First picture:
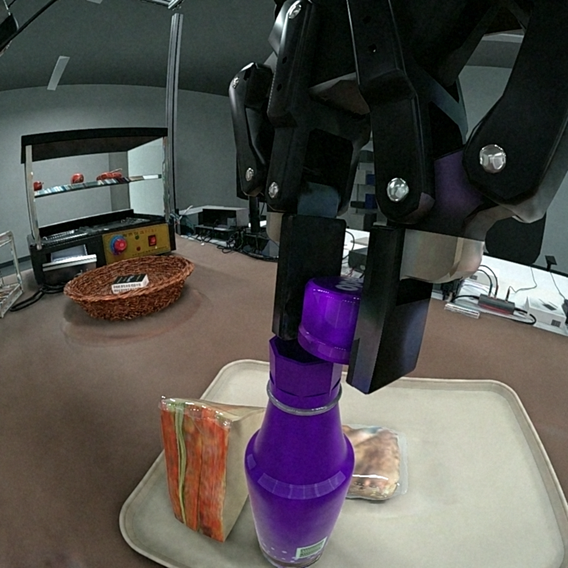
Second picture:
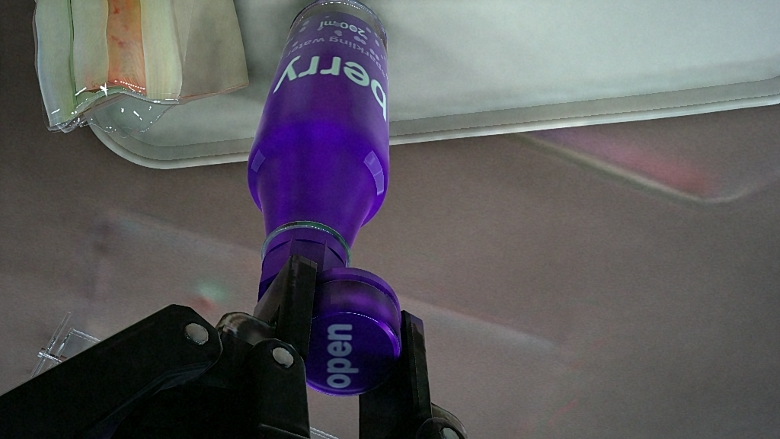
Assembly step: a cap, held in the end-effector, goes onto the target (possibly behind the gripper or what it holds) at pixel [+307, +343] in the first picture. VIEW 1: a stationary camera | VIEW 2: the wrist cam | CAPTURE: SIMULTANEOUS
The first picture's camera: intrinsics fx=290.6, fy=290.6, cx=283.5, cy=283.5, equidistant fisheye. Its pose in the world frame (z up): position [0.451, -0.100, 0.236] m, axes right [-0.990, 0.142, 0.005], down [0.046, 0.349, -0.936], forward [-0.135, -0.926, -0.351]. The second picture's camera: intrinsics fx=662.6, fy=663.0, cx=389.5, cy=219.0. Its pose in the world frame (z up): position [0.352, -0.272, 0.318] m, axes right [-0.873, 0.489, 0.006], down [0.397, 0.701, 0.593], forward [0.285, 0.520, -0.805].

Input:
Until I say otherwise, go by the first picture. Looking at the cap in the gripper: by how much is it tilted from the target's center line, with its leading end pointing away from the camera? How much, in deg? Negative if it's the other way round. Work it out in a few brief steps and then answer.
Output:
If it were straight, the cap would be seen about 59° from end-on
It's seen about 67° from end-on
Its tail end leans 67 - 59 = 8° farther from the camera, so its leading end points closer to the camera
Answer: -8

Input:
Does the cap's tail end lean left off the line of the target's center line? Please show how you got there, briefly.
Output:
Leading end at (346, 342)
10 mm back along its center line: (352, 310)
If it were straight, that would be at (350, 312)
The difference has a component of 2.1 px right
At about 3.5 px/mm, that's 2.1 / 3.5 = 0.6 mm
Its tail end leans asin(0.6 / 10) = 3° that way, so its leading end points left
Answer: No

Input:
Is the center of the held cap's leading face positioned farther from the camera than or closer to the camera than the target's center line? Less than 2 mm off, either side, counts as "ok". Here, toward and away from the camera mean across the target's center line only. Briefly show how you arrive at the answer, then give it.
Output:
The first picture: leading end at (346, 342), target at (307, 343)
The second picture: leading end at (345, 314), target at (300, 301)
Let g be the gap along the axis, d the offset away from the first picture's camera, and s the offset to the right in the first picture
s ≈ 12.0 mm
In the first picture it looks 0.8 mm out along the axis: 0.85 g + 0.53 d - 0.04 s = 0.8
In the second picture it looks 1.7 mm out along the axis: 0.69 g - 0.67 d - 0.27 s = 1.7
Solving: g = 3.7 mm, d = -3.5 mm
Answer: Closer

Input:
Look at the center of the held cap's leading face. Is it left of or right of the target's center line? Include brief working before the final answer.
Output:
Leading end at (346, 342), target at (307, 343)
Gap along the axis ≈ 3.7 mm
Pushed straight on, it lands at (345, 352)
Its miss has a component of 38.9 px right
Scale that way ≈ 3.24 px/mm
Offset = 38.9 / 3.24 = 12.0 mm
Answer: Right
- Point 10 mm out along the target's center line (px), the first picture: (308, 315)
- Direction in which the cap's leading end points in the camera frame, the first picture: [-0.09, 0.97, 0.22]
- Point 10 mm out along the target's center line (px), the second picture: (296, 328)
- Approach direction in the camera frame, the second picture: [-0.01, -0.59, 0.81]
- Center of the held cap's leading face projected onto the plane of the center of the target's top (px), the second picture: (346, 304)

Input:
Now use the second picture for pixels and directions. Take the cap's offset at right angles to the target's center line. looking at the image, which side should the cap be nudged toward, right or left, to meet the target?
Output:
left

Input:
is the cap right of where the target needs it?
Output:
yes
